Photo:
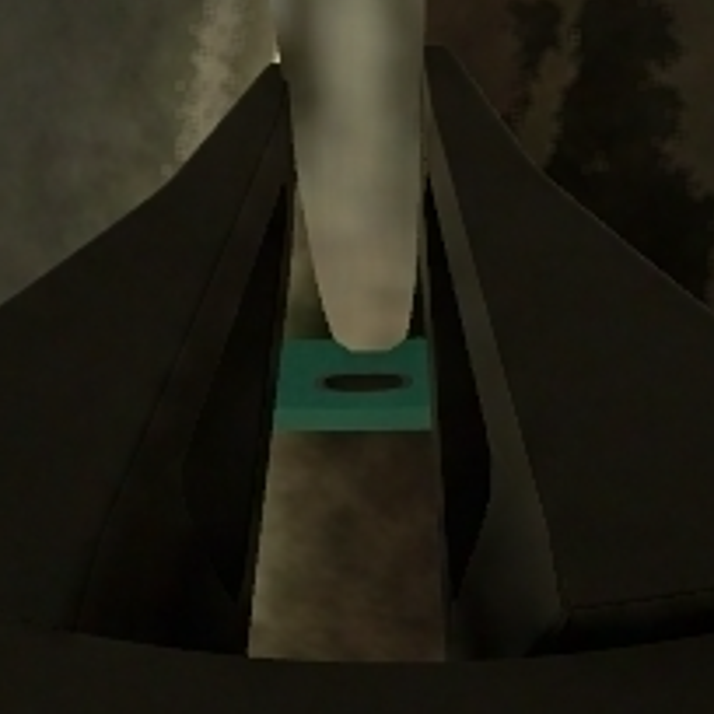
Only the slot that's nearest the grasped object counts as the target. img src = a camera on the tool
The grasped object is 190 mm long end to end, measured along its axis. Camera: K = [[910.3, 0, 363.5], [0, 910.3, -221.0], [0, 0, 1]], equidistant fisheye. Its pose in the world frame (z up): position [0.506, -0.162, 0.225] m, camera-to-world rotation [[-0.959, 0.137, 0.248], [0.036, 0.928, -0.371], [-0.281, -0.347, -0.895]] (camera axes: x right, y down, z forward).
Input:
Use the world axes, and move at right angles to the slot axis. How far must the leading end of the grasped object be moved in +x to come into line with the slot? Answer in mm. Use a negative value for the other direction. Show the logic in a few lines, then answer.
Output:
Move right ≈ -5.0 mm, along [-0.98, -0.01, -0.19]
Move down in the image ≈ 0.1 mm, along [-0.09, 0.90, 0.43]
x: -5.0 × -0.98 + 0.1 × -0.09 = 4.9 mm
Final answer: +4.9

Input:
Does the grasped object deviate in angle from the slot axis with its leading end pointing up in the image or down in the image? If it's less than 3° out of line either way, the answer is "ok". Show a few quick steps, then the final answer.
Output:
Leading end at (371, 350)
50 mm back along its center line: (357, 158)
If it were straight, that would be at (327, 264)
The difference has a component of 111.9 px up in the image
At about 7.49 px/mm, that's 111.9 / 7.49 = 14.9 mm
Its back end leans asin(14.9 / 50) = 17° that way, so its leading end points down in the image
Final answer: down

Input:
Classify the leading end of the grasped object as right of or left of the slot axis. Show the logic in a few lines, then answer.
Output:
Leading end at (371, 350), slot at (362, 382)
Gap along the axis ≈ 32.2 mm
Pushed straight in, it lands at (388, 381)
Its miss has a component of 25.5 px right
Scale that way ≈ 5.14 px/mm
Offset = 25.5 / 5.14 = 5.0 mm
Final answer: right

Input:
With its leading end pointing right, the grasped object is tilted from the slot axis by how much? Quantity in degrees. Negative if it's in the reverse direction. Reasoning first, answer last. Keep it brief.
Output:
Leading end at (371, 350)
50 mm back along its center line: (357, 158)
If it were straight, that would be at (327, 264)
The difference has a component of 26.5 px right
At about 8.25 px/mm, that's 26.5 / 8.25 = 3.2 mm
Its back end leans asin(3.2 / 50) = 4° that way, so its leading end points left
Final answer: -4

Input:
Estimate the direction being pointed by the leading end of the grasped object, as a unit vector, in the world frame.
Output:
[0.19, 0.69, -0.70]

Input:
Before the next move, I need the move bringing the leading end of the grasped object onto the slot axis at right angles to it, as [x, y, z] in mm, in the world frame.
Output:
[4.9, 0.1, 1.0]

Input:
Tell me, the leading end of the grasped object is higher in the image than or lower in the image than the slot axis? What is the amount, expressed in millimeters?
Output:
0.1 mm higher

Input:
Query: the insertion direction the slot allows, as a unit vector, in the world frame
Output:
[0.16, 0.44, -0.88]

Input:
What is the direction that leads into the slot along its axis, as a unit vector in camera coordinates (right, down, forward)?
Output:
[0.11, 0.74, 0.67]

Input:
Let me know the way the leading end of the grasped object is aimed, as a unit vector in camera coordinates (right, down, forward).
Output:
[0.04, 0.91, 0.42]
